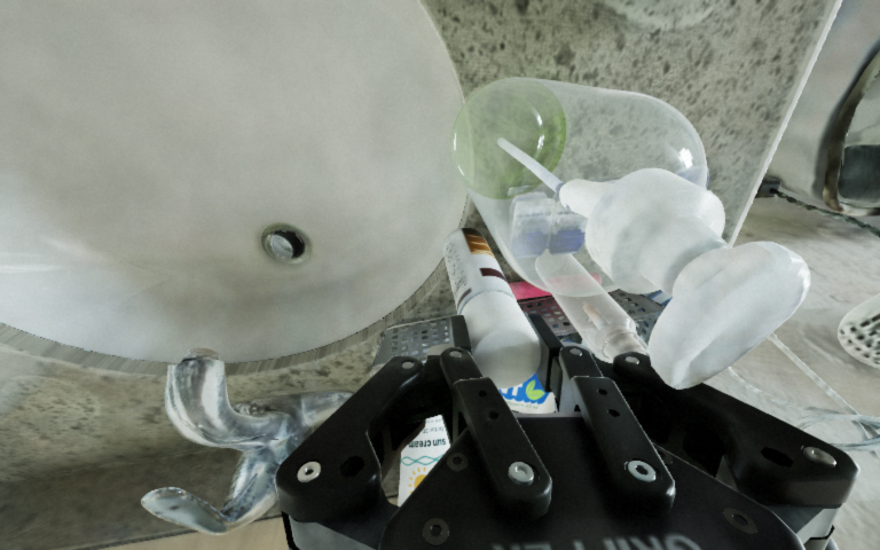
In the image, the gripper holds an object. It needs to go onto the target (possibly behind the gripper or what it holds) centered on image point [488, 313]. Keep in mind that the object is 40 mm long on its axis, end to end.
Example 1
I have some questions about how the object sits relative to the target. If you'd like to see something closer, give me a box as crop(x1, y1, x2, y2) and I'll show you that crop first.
crop(410, 240, 560, 390)
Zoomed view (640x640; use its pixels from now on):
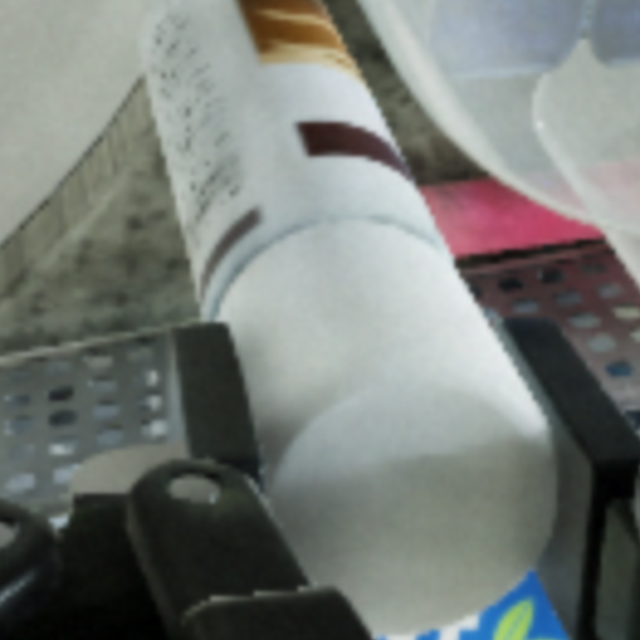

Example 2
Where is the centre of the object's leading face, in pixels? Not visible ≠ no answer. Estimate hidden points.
(343, 342)

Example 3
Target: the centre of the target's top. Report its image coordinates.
(333, 316)

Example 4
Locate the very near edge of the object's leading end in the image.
(301, 226)

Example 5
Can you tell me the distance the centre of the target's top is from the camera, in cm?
18.8 cm

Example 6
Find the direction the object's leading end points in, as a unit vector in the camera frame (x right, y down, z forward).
[-0.01, -0.30, 0.96]

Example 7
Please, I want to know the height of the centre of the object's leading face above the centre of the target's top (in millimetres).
5 mm

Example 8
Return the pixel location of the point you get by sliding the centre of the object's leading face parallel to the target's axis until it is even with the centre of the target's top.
(333, 316)

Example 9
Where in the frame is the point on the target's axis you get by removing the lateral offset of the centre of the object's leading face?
(343, 343)

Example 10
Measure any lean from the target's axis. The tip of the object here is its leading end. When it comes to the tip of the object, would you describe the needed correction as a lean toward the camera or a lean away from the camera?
Toward
